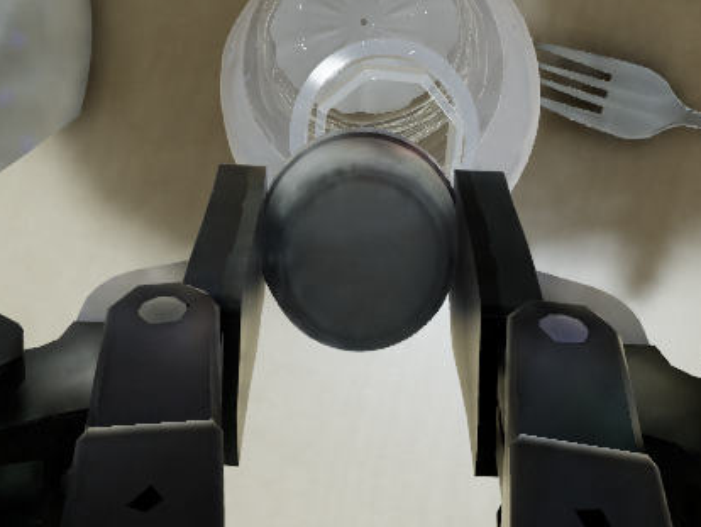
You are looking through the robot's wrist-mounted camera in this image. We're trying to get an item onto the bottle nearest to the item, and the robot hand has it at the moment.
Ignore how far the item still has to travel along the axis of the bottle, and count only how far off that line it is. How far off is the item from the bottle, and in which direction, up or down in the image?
10.1 mm down
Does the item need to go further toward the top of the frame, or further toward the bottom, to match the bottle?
Further toward the top
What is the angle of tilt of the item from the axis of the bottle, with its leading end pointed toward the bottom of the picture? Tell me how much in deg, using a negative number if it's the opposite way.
-1
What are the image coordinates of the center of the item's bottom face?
[359, 229]
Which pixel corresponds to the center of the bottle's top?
[387, 145]
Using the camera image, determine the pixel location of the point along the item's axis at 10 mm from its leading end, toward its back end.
[361, 254]
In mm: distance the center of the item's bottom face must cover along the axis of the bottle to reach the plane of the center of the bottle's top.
Hard to tell when looking along the axis: roughly 0 to 11 mm. A look from the side would help.
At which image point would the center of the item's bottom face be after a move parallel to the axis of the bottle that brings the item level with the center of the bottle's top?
[358, 212]
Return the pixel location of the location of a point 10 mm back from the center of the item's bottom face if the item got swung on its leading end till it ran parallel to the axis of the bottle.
[361, 252]
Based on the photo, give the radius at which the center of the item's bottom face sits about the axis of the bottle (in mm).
11.1 mm
